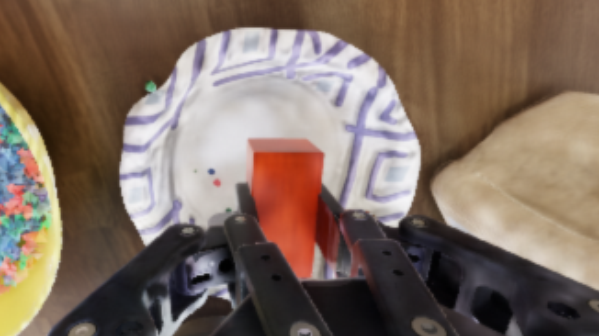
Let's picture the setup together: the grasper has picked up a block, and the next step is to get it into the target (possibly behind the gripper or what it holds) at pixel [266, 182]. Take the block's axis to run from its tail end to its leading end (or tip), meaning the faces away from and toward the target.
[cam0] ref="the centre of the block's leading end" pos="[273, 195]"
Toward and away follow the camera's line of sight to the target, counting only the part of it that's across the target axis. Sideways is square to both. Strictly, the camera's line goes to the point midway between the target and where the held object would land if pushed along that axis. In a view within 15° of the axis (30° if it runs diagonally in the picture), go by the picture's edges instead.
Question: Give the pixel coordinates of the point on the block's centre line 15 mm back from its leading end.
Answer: [279, 207]

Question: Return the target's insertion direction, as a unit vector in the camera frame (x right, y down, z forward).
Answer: [-0.06, -0.36, 0.93]

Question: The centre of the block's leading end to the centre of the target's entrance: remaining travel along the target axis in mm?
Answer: 5 mm

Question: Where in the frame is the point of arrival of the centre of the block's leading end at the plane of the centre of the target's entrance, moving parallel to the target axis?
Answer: [272, 191]

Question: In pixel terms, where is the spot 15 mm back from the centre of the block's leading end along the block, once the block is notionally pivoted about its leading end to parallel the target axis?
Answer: [279, 208]

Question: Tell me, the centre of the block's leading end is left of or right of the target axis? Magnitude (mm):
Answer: 1 mm right

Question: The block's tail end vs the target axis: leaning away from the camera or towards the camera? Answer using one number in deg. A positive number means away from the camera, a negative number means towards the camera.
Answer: -3.0

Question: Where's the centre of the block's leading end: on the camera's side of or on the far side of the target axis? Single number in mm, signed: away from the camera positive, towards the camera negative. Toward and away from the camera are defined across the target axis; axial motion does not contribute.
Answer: 6

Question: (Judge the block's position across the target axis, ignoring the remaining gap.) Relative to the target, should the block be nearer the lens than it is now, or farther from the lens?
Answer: Nearer

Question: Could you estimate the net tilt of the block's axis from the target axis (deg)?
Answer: 3.0
